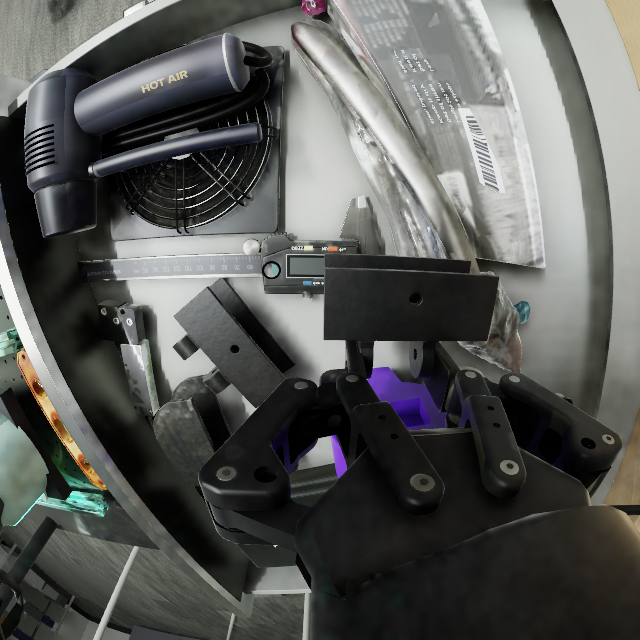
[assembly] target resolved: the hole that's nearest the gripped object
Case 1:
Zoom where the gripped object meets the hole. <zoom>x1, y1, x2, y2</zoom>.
<zoom>280, 260, 570, 550</zoom>
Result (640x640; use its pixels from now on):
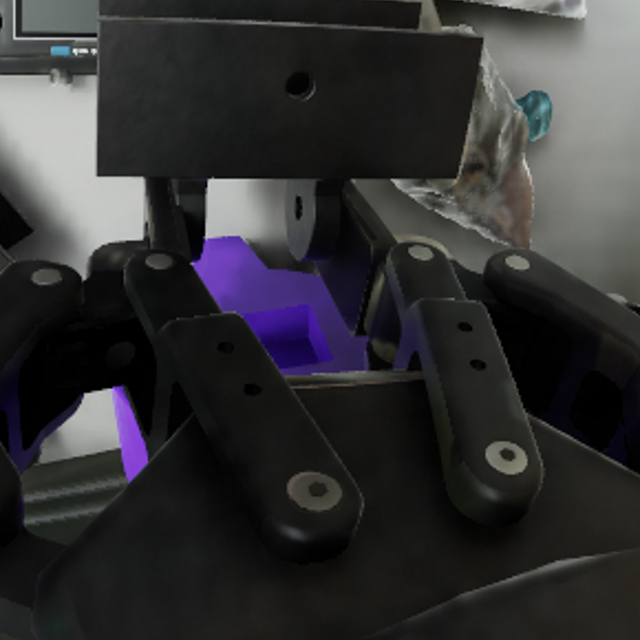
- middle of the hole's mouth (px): (250, 341)
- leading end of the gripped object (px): (243, 253)
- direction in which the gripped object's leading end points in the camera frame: [-0.02, 0.93, 0.38]
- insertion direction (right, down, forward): [0.14, 0.93, 0.33]
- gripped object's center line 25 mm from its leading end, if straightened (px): (237, 153)
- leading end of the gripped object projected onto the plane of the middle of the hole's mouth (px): (247, 351)
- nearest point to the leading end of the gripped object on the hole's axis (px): (246, 245)
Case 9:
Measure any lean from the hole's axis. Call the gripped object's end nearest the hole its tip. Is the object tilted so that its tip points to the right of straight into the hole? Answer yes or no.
no
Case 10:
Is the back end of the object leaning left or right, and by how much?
Right, 9°
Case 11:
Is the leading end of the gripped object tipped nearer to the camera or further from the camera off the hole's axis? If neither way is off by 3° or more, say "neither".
neither
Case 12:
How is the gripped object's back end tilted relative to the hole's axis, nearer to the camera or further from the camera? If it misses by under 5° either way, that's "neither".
neither
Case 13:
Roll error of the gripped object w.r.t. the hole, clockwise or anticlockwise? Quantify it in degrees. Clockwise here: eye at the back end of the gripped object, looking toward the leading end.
0°
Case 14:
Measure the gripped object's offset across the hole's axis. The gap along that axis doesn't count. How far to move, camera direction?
4.0 mm away from the camera.
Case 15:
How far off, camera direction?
4.0 mm too close to the camera.
